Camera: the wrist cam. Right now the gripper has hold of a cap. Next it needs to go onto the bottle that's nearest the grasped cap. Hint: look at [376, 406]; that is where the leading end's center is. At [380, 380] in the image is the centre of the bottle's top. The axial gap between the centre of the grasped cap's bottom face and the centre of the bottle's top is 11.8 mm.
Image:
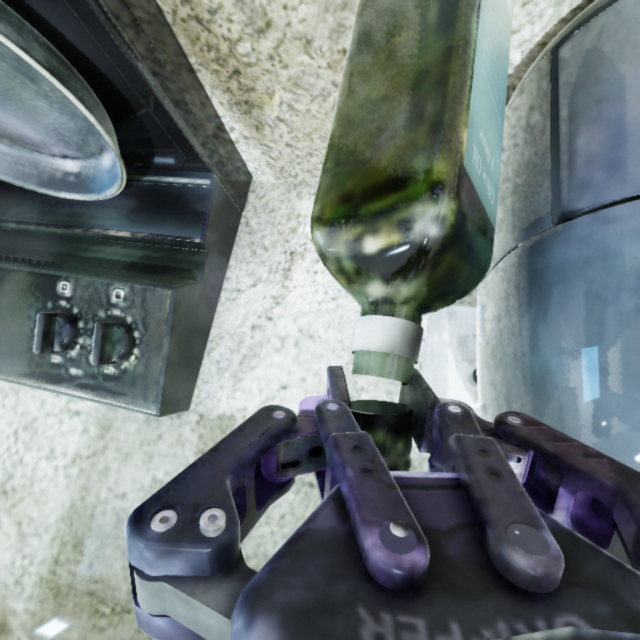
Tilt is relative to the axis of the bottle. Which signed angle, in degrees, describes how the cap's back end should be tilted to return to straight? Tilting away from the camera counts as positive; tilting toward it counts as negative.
-12.9°
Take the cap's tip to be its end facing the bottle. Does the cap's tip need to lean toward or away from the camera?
It needs to lean away from the camera.
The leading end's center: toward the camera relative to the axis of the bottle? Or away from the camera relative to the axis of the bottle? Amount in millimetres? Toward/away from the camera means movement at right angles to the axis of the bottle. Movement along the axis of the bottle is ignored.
Can't tell exactly from this view: somewhere between 23.0 mm toward and 3.0 mm toward. I'd look again from closer, or from another side.
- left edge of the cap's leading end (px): [341, 403]
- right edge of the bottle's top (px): [411, 386]
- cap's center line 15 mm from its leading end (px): [375, 441]
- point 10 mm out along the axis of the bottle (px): [377, 402]
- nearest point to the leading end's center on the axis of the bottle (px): [376, 406]
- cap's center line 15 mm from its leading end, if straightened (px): [370, 442]
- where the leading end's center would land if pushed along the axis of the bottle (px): [380, 379]
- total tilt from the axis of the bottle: 14.5°
